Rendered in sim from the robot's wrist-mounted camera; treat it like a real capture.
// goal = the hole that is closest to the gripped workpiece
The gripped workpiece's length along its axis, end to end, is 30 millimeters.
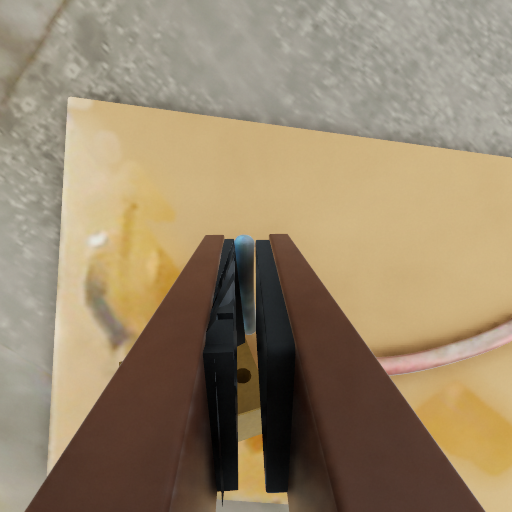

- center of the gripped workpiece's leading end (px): (248, 331)
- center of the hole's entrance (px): (242, 375)
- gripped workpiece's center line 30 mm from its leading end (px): (243, 237)
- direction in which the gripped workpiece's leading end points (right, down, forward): [0.02, 0.85, 0.53]
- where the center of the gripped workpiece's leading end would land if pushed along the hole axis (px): (242, 380)
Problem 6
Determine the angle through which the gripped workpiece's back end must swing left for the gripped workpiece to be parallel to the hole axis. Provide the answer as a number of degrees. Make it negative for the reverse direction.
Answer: -8
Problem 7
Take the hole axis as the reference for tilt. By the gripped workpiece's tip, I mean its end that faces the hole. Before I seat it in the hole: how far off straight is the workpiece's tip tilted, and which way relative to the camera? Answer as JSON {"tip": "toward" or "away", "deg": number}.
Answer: {"tip": "toward", "deg": 4}
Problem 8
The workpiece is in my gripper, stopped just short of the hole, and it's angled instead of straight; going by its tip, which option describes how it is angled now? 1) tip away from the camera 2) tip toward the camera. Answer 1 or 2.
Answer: 2
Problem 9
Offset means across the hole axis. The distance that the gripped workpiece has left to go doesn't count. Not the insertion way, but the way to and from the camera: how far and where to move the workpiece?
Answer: 1.8 mm farther from the camera
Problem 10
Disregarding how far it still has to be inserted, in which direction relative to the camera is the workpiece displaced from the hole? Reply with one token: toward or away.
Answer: toward
